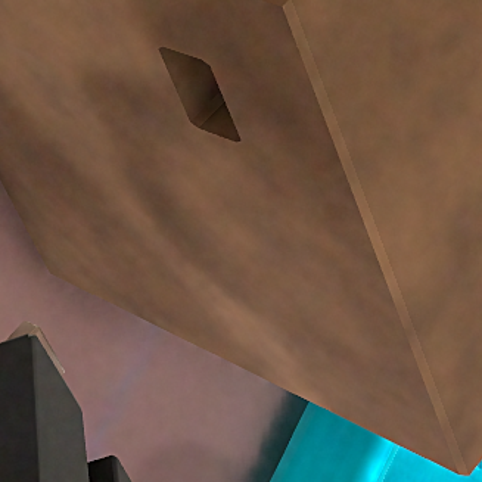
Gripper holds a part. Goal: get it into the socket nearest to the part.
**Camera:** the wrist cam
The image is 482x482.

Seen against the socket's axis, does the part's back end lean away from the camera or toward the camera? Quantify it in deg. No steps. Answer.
1.1 degrees toward
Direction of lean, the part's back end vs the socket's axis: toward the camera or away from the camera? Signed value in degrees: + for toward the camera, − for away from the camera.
1.1
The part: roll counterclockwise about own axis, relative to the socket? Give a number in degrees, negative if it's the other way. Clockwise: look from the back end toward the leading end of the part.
2.5
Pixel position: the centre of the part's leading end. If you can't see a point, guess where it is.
[45, 345]
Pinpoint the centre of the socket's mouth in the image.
[199, 94]
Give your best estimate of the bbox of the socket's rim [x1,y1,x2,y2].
[156, 44, 243, 144]
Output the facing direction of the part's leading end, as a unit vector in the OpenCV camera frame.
[0.66, -0.64, 0.38]
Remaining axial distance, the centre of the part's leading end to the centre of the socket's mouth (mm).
19 mm
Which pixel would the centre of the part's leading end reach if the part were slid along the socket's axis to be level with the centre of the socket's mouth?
[245, 134]
